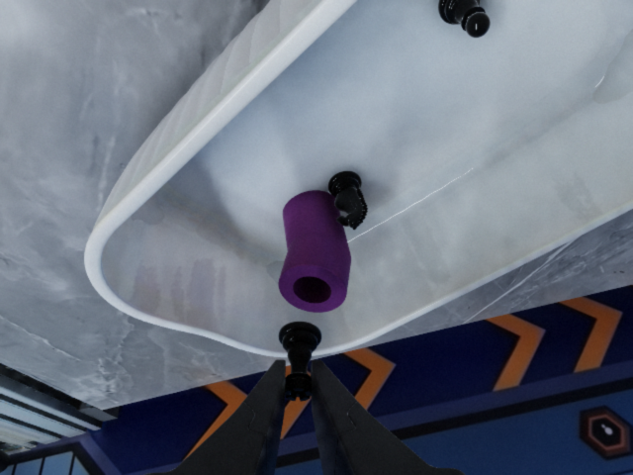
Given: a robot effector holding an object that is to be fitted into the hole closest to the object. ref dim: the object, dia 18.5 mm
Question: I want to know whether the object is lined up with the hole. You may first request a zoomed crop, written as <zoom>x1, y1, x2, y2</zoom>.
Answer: <zoom>190, 170, 420, 400</zoom>
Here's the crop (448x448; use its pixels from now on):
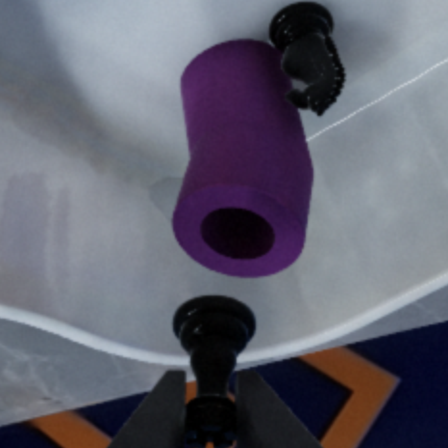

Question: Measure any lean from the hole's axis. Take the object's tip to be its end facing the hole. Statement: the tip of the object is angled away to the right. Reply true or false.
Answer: false

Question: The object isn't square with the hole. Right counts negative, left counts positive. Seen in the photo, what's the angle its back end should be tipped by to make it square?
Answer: 9°

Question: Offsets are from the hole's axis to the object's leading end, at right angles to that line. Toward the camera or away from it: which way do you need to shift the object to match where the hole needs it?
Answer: Away

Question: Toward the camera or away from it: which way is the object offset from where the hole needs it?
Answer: Toward

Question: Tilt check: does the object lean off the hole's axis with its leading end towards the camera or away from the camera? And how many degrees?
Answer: towards, 1°

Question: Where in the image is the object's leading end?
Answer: (214, 317)

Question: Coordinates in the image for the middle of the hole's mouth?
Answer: (237, 234)

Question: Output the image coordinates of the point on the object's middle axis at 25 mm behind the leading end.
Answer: (210, 423)

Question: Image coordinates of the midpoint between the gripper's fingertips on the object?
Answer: (216, 382)

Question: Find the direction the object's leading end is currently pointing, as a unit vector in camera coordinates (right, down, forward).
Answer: [0.00, -0.68, 0.73]

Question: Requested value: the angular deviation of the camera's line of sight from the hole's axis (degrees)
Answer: 48°

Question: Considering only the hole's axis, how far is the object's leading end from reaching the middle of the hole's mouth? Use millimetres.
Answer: 31 mm

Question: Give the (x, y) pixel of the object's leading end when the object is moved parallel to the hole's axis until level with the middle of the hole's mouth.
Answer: (237, 215)

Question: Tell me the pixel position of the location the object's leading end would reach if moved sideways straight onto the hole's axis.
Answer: (215, 336)

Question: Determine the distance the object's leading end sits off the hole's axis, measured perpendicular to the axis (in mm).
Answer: 7 mm
